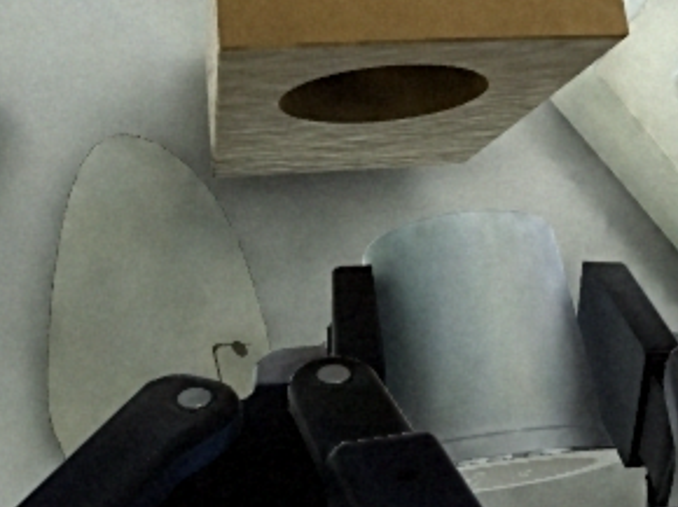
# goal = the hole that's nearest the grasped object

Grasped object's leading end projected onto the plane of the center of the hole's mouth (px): (439, 85)
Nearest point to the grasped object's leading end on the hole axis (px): (399, 254)
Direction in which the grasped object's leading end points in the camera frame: [-0.09, -0.89, 0.45]
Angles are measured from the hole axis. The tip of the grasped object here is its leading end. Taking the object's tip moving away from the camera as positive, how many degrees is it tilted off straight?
15°
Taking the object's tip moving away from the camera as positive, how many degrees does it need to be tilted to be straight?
-15°
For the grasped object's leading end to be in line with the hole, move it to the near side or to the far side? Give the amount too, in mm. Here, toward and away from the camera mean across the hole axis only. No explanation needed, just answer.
4 mm to the far side
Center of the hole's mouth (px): (383, 96)
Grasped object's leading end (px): (457, 246)
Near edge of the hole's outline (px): (376, 66)
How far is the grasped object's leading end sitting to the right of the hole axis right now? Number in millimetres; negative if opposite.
11
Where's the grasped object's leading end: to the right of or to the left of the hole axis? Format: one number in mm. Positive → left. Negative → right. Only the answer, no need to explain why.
-11
